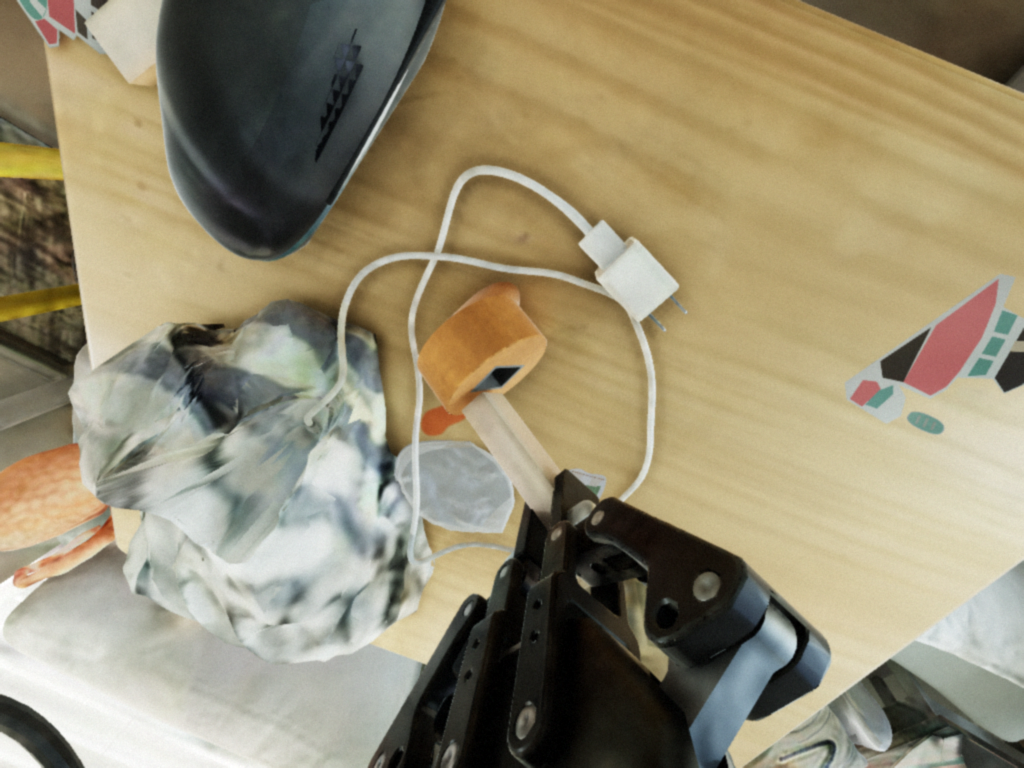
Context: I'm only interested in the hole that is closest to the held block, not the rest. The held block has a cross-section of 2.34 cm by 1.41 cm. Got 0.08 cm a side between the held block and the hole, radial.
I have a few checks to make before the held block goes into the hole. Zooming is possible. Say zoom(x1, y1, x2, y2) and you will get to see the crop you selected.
zoom(400, 340, 580, 520)
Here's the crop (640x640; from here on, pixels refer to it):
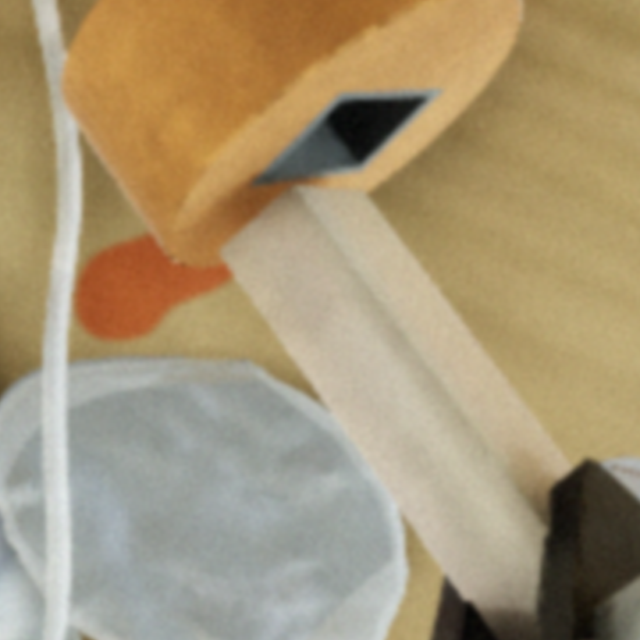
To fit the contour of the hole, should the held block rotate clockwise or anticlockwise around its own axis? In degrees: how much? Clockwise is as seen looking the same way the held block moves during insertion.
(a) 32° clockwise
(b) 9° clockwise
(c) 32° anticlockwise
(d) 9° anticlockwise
d
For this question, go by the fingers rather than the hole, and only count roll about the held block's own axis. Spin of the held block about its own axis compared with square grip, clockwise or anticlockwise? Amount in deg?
8° clockwise
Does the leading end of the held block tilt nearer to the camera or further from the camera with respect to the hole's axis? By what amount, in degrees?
0°
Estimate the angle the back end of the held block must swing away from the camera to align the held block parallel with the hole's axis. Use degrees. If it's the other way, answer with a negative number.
0
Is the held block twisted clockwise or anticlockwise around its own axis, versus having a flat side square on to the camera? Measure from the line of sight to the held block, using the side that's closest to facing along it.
anticlockwise
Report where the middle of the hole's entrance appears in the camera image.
(351, 135)
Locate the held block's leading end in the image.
(292, 218)
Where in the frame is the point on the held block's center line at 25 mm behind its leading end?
(400, 365)
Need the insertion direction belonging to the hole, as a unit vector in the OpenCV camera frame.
[-0.58, -0.77, 0.27]
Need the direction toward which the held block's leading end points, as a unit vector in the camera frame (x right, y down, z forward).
[-0.59, -0.76, 0.27]
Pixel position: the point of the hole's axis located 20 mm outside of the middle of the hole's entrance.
(437, 249)
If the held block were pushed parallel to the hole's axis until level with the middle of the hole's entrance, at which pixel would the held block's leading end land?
(273, 191)
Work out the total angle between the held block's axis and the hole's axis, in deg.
0
